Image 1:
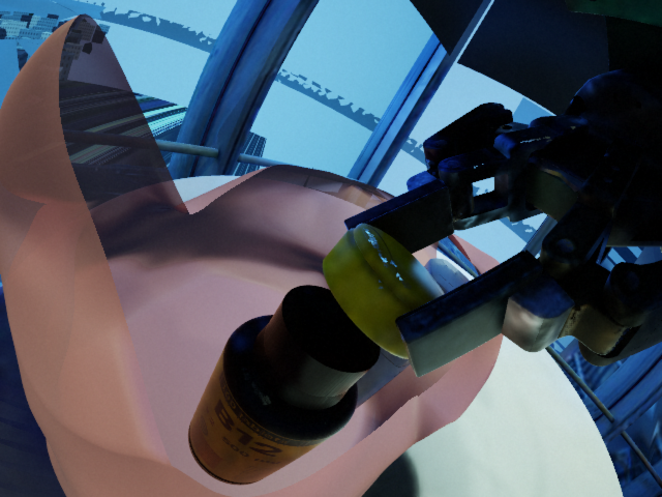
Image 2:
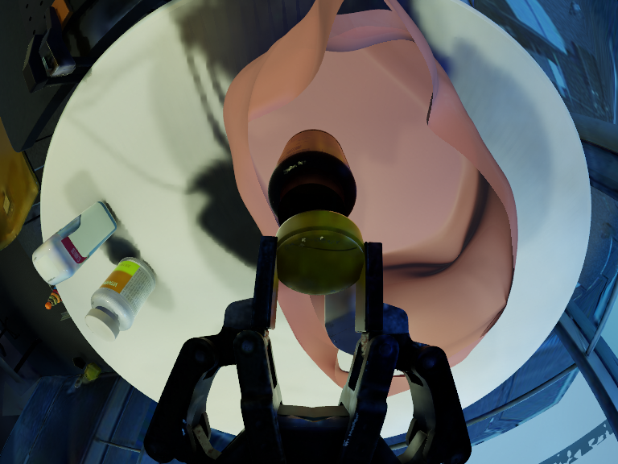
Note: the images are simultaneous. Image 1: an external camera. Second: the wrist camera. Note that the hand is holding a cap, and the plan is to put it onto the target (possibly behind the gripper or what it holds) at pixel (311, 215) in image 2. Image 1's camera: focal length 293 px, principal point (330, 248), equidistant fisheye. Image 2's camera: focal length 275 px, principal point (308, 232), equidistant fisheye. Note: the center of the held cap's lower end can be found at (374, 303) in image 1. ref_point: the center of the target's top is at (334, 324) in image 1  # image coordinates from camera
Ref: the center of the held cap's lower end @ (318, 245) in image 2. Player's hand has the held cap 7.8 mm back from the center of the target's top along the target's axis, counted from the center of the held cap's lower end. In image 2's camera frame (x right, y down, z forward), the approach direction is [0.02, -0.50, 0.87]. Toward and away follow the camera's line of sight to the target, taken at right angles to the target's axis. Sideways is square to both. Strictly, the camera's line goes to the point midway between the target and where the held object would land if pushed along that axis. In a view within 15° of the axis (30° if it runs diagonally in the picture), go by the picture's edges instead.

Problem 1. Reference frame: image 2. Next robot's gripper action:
Swing the cap's tail end 12° nearer to the camera, pivoting on its leading end. Move the cap 3 mm to the left and 11 mm nearer to the camera. Then slide it straight on.
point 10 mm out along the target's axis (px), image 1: (353, 300)
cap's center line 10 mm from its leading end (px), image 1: (398, 281)
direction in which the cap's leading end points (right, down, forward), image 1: [-0.65, 0.70, 0.30]
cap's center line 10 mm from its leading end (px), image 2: (319, 261)
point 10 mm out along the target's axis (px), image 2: (311, 226)
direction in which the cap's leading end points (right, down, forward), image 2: [0.01, -0.66, 0.75]
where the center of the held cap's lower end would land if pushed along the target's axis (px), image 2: (318, 236)
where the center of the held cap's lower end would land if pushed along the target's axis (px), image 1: (360, 320)

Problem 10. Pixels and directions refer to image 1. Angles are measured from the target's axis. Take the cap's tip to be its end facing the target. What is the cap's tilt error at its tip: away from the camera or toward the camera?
The tip is off by 9° toward the camera.

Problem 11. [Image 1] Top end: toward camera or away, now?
away
